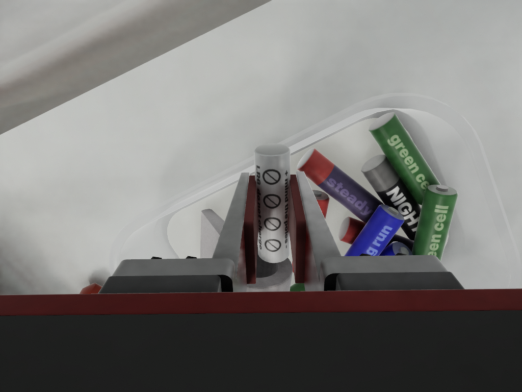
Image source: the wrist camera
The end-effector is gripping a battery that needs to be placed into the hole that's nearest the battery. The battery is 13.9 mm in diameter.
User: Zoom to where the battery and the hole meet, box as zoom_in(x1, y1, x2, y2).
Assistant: zoom_in(200, 120, 390, 310)
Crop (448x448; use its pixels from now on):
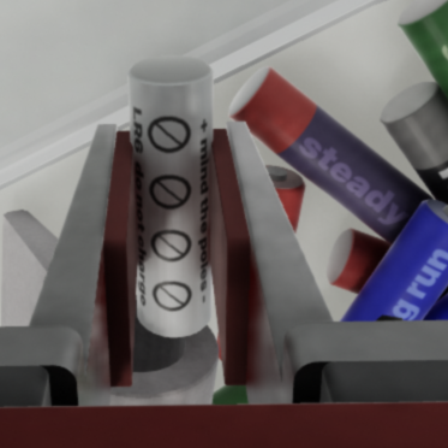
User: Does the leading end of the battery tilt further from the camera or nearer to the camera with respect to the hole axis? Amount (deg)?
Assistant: further, 2°
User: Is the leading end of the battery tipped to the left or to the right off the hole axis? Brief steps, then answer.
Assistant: Leading end at (174, 323)
50 mm back along its center line: (170, 68)
If it were straight, that would be at (205, 66)
The difference has a component of 35.3 px to the left
At about 6.14 px/mm, that's 35.3 / 6.14 = 5.7 mm
Its tail end leans asin(5.7 / 50) = 7° that way, so its leading end points to the right
Answer: right
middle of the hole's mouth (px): (134, 339)
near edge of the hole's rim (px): (129, 371)
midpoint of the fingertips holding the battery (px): (172, 188)
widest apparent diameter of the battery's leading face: 67 px
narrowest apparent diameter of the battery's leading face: 40 px
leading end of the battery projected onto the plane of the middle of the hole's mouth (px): (172, 343)
